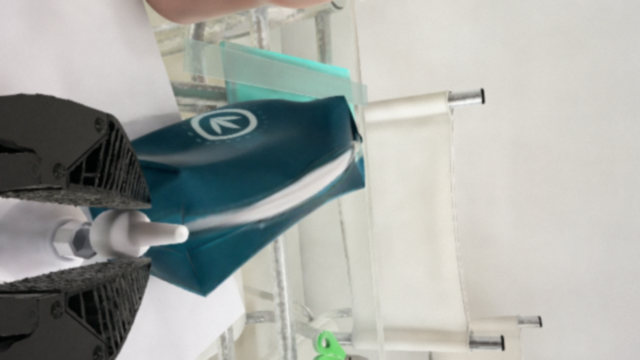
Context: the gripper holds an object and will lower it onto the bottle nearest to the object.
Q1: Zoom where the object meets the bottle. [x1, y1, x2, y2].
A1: [60, 150, 230, 320]
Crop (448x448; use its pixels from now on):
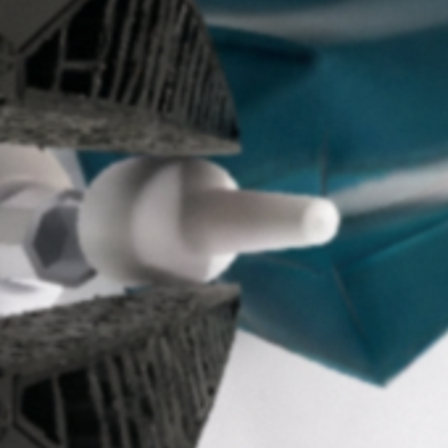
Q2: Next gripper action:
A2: Shift the object 0.3 cm toward the bottom of the picture and 0.7 cm nearer to the camera. Then push it straight on.
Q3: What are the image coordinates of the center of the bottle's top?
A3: (71, 238)
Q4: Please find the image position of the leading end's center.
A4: (136, 222)
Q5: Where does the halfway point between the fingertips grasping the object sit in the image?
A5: (211, 219)
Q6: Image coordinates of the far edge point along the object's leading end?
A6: (193, 224)
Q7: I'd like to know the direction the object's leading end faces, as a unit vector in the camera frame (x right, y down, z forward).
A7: [-0.83, 0.07, 0.56]
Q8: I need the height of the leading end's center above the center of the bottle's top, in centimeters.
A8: 0.5
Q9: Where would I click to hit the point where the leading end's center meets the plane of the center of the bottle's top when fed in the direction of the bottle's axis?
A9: (115, 221)
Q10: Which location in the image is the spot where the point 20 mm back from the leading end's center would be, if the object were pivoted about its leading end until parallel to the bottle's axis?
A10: (218, 224)
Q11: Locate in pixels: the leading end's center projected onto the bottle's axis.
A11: (91, 239)
